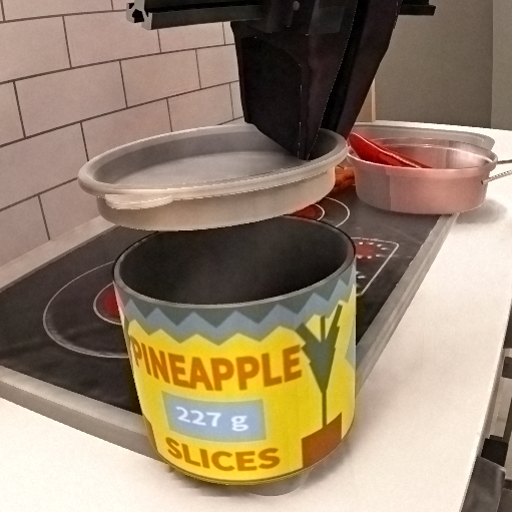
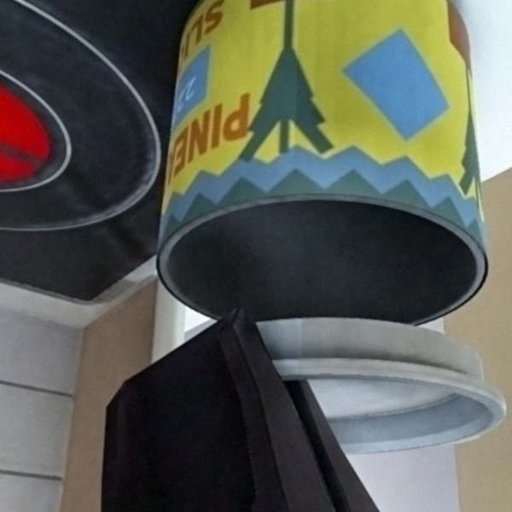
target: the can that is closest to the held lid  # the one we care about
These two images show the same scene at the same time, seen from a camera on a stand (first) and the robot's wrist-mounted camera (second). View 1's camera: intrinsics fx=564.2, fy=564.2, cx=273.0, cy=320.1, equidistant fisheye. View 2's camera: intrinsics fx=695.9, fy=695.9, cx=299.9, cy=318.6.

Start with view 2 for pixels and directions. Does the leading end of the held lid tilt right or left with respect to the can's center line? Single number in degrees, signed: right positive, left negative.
-1
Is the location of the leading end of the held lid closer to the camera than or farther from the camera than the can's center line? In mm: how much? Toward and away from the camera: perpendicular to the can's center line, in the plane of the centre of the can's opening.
Farther, 3 mm
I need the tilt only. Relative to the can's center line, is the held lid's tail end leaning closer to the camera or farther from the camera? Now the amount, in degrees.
Farther, 1°
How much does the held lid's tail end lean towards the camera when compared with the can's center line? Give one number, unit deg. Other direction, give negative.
-1
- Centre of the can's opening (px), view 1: (232, 251)
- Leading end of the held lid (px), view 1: (215, 187)
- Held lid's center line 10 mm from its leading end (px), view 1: (211, 148)
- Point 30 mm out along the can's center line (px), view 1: (221, 136)
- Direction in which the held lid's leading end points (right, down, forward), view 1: [0.08, 0.86, 0.50]
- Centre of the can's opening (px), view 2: (320, 281)
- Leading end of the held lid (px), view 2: (323, 372)
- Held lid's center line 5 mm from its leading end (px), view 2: (323, 398)
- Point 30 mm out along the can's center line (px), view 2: (318, 433)
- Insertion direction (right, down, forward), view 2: [0.02, -0.93, 0.37]
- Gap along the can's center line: 18 mm
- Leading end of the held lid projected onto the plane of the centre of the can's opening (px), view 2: (324, 287)
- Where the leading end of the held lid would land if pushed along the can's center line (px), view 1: (222, 254)
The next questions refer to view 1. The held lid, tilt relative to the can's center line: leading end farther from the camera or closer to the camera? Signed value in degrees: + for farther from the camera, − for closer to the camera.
1
